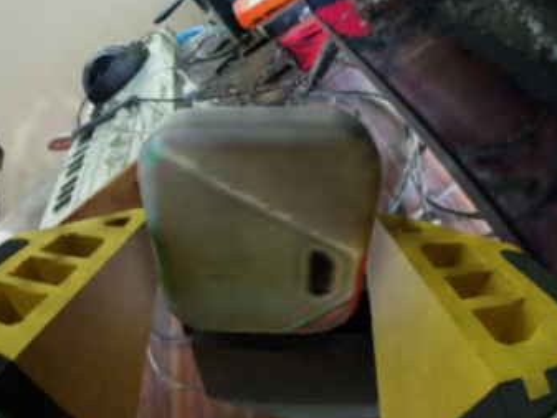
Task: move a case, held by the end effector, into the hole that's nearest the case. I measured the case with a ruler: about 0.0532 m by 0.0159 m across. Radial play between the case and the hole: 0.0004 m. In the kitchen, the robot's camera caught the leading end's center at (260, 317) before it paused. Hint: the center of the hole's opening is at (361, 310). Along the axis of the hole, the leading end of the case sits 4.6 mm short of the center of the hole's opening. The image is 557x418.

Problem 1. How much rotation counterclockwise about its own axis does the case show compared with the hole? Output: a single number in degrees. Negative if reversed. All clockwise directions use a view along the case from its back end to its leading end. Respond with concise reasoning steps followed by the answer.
Across its leading end, its midline runs from (194, 313) to (328, 316)
Matched to the hole, that would run from (194, 311) to (328, 318)
So it's rolled about 3° counterclockwise
Answer: 3

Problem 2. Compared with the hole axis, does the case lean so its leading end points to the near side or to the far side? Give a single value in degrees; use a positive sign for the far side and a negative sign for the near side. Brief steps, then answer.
If it were straight, the case would be seen about 30° from end-on
It's seen about 38° from end-on
Its back end leans 38 - 30 = 8° to the far side, so its leading end points to the near side
Answer: -8

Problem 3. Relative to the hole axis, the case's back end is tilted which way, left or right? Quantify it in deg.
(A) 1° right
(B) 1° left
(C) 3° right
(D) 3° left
D

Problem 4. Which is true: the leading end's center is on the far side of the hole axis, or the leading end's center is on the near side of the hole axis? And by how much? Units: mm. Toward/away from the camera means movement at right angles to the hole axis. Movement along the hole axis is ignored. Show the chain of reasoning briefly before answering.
Leading end at (260, 317), hole at (361, 310)
Gap along the axis ≈ 4.6 mm
Pushed straight in, it lands at (260, 324)
Its miss has a component of 32.3 px to the near side
Scale that way ≈ 2.67 px/mm
Offset = 32.3 / 2.67 = 12.1 mm
Answer: near side, 12.1 mm

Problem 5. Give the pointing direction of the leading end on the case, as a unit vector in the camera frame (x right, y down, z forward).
[0.01, 0.93, 0.38]

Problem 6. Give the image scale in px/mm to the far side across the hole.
2.5

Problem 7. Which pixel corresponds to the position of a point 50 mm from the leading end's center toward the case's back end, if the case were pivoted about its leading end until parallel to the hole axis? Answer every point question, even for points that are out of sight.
(264, 194)

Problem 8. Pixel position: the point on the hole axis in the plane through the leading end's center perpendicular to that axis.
(364, 303)

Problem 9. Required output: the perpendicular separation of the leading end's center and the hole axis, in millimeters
32.3 mm
